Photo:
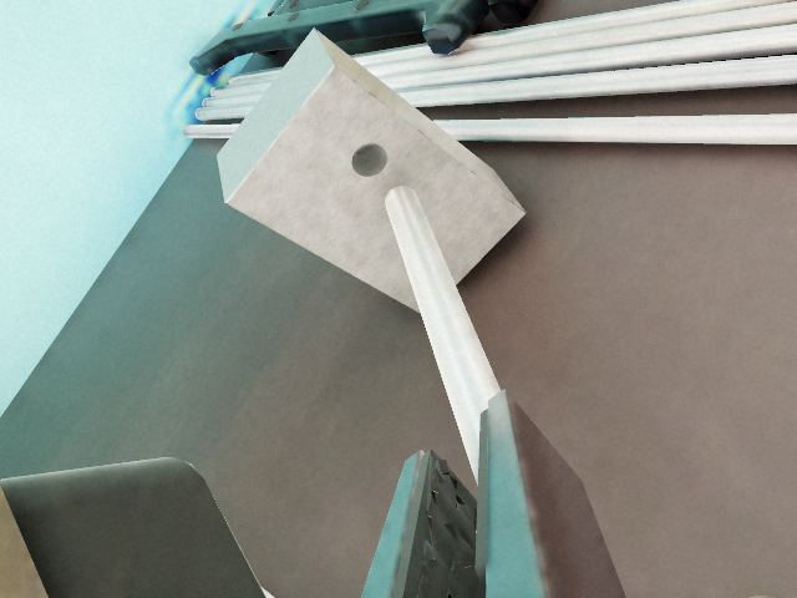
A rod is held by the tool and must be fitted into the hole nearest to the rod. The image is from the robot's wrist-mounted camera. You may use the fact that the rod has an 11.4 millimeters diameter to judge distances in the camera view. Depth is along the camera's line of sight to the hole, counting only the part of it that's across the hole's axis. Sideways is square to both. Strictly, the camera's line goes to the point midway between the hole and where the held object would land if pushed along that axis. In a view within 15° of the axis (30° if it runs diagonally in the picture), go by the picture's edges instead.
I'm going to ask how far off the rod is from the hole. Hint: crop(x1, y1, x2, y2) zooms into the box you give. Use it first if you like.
crop(320, 110, 510, 300)
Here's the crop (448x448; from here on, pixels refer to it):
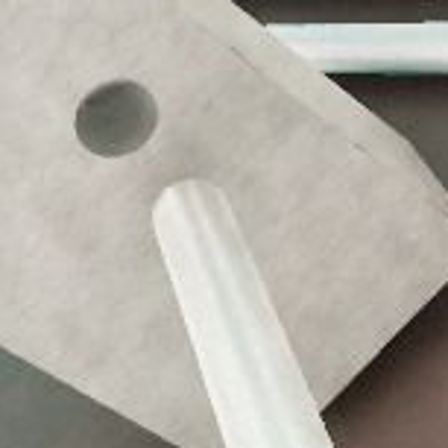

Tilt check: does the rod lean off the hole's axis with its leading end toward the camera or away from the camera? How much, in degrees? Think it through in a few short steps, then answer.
Leading end at [190, 214]
50 mm back along its center line: [250, 372]
If it were straight, that would be at [295, 412]
The difference has a component of 51.8 px toward the camera
At about 6.0 px/mm, that's 51.8 / 6.0 = 8.6 mm
Its tail end leans asin(8.6 / 50) = 10° that way, so its leading end points away from the camera
So: away, 10 deg

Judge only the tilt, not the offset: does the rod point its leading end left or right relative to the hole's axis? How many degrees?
right, 3 deg

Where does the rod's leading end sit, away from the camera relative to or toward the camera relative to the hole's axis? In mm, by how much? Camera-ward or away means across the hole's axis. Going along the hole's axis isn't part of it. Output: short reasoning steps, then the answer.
Leading end at [190, 214], hole at [116, 119]
Gap along the axis ≈ 16.0 mm
Pushed straight in, it lands at [163, 162]
Its miss has a component of 60.7 px away from the camera
Scale that way ≈ 5.61 px/mm
Offset = 60.7 / 5.61 = 10.8 mm
So: away, 10.8 mm
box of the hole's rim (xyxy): [74, 79, 157, 157]
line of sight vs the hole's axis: 31 deg
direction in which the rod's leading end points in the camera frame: [-0.15, -0.51, 0.85]
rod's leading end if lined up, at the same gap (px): [142, 170]
